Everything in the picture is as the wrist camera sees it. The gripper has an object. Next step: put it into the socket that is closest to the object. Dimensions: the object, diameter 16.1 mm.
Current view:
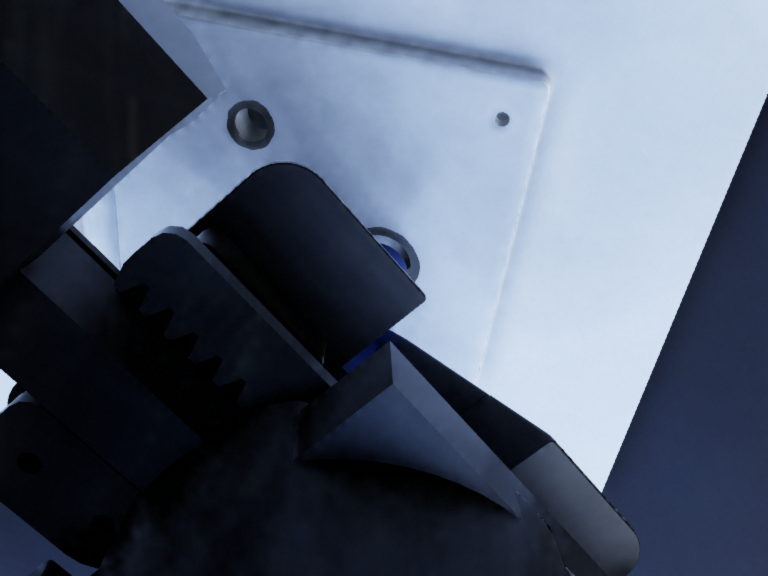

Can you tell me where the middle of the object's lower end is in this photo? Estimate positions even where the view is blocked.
(378, 268)

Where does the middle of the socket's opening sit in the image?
(379, 263)

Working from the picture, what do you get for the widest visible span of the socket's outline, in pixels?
63

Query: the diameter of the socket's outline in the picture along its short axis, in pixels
54

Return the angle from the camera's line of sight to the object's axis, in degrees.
35

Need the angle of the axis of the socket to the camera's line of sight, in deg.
32

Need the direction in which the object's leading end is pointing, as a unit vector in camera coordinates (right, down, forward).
[0.25, -0.53, 0.81]

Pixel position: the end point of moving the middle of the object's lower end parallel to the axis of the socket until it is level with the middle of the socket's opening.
(380, 262)
